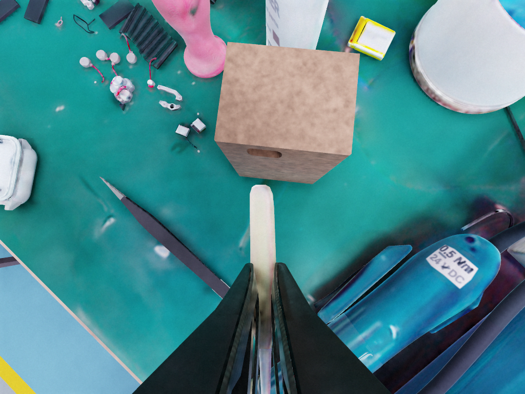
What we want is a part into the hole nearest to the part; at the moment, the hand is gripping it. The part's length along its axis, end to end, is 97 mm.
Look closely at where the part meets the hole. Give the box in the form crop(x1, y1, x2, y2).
crop(160, 90, 340, 270)
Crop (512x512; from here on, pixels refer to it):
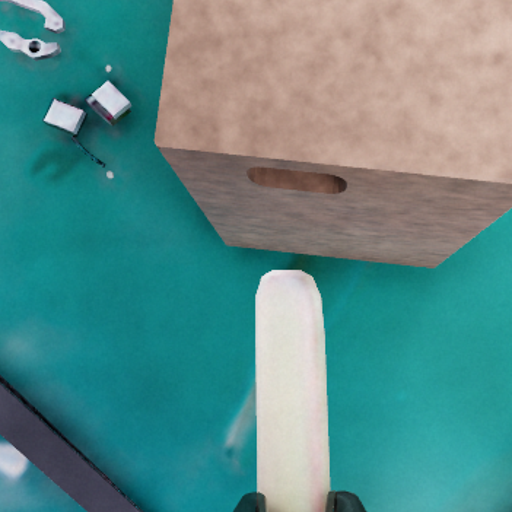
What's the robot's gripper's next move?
Tilt the part's back end 7.6° left, pivoting on its leading end. Then guide it straight in.
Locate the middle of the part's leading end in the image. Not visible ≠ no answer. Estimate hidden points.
(287,270)
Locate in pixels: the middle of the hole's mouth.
(297,181)
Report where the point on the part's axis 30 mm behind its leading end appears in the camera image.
(290,472)
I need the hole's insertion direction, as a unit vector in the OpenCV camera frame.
[0.12, -0.99, 0.08]
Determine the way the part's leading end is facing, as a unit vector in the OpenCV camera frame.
[-0.02, -1.00, 0.07]
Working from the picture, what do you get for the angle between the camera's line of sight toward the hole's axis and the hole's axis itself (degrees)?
74.7°
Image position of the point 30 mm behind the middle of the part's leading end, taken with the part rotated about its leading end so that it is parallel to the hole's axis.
(263,471)
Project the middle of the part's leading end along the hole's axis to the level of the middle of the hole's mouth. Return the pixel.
(297,181)
